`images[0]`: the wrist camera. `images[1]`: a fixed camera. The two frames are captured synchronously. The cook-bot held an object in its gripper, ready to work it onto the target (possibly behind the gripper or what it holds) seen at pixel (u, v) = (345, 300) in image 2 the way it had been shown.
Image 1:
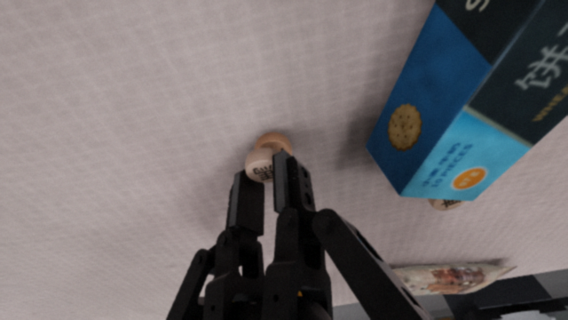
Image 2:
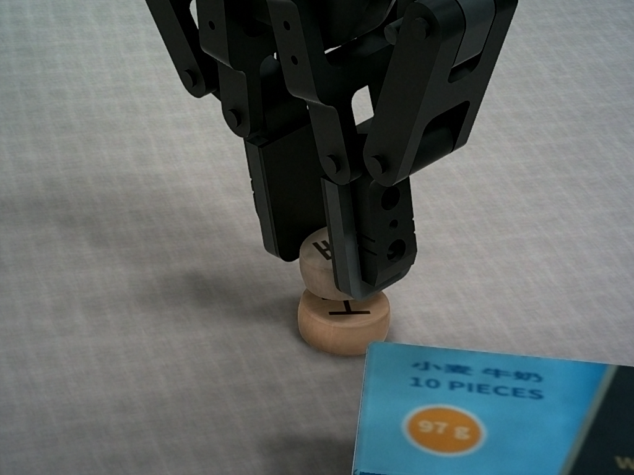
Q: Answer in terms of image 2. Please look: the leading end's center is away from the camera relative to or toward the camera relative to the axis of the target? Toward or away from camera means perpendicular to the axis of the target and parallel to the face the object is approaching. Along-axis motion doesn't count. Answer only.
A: away

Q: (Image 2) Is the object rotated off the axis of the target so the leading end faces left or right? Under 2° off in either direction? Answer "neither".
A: right

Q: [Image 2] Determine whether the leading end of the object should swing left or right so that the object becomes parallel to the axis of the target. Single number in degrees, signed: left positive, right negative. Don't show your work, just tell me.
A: 11
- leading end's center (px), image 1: [265, 159]
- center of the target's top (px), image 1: [273, 155]
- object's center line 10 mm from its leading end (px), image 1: [265, 172]
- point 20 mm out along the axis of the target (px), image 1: [274, 177]
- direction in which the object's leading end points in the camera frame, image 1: [-0.05, -0.79, 0.61]
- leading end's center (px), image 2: [347, 277]
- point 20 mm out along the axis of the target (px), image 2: [351, 237]
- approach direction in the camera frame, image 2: [-0.07, 0.85, 0.53]
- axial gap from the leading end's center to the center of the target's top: 4 mm
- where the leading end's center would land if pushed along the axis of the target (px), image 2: [346, 289]
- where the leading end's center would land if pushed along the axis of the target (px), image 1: [265, 155]
